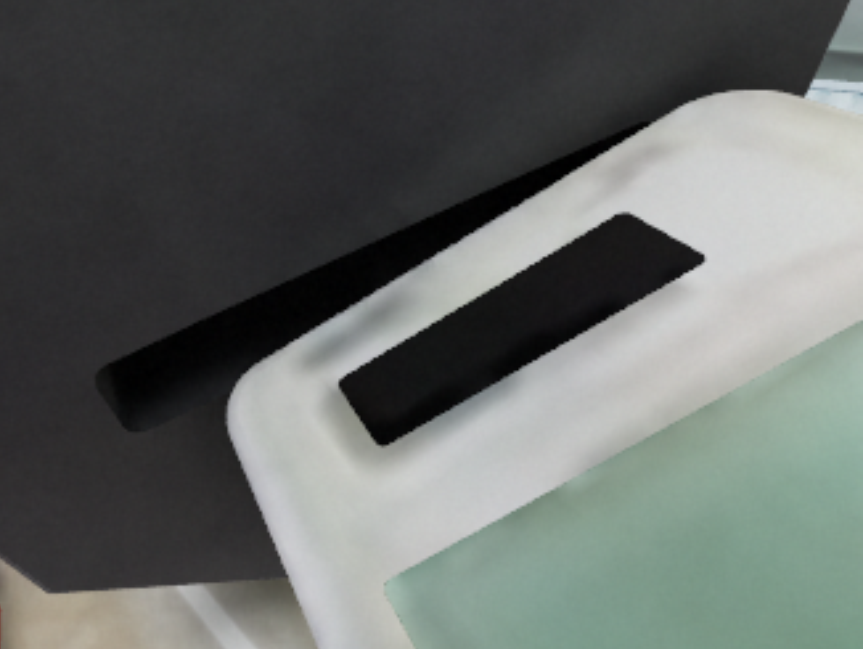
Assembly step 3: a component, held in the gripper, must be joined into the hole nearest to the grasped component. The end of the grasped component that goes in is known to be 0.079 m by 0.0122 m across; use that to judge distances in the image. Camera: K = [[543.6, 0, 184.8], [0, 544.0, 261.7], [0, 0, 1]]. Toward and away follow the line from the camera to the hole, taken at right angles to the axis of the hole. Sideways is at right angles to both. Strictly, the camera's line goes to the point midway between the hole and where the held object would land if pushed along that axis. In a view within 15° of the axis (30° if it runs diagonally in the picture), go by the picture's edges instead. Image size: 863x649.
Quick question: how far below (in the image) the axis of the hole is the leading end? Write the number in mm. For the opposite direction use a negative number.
-9.1
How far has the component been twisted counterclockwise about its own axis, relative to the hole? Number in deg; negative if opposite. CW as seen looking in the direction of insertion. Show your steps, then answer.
Across its leading end, its midline runs from (242,394) to (700,118)
Matched to the hole, that would run from (226,367) to (688,160)
So it's rolled about 11° counterclockwise
Answer: 11
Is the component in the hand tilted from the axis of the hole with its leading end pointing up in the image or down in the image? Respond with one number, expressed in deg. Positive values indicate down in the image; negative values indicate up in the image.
-1
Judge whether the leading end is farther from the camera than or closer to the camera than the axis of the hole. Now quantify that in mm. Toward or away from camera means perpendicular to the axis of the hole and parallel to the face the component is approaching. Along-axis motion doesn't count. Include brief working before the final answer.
Leading end at (461,262), hole at (383,282)
Gap along the axis ≈ 1.2 mm
Pushed straight in, it lands at (455,257)
Its miss has a component of 30.5 px farther from the camera
Scale that way ≈ 4.39 px/mm
Offset = 30.5 / 4.39 = 6.9 mm
Answer: 6.9 mm farther
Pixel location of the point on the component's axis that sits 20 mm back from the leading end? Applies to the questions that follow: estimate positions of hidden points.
(580,365)
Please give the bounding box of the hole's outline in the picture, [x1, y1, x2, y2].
[85, 112, 658, 438]
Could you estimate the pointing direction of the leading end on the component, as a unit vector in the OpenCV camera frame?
[-0.28, -0.58, 0.77]
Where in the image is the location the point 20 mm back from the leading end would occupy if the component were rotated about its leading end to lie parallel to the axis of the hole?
(583,363)
